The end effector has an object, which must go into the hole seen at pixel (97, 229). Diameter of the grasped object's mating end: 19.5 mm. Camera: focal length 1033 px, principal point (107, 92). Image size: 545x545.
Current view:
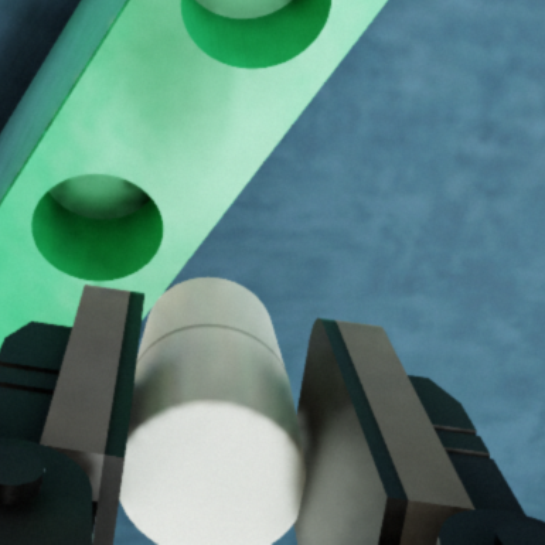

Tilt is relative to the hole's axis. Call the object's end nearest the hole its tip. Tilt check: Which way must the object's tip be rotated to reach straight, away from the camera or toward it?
The tip must be rotated 10.2° toward the camera.
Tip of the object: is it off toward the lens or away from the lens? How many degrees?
Away from the lens, 10.2°
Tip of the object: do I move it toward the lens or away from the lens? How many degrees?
Toward the lens, 10.2°
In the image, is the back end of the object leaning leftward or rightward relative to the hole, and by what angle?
Leftward, 2.8°
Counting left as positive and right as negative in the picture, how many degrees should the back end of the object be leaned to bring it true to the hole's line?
-2.8°
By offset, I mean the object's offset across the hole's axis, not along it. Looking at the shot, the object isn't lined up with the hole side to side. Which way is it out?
Right
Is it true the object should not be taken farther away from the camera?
No
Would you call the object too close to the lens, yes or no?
Yes
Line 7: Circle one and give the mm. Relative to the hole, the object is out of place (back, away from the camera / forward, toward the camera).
Forward, toward the camera, 8.6 mm
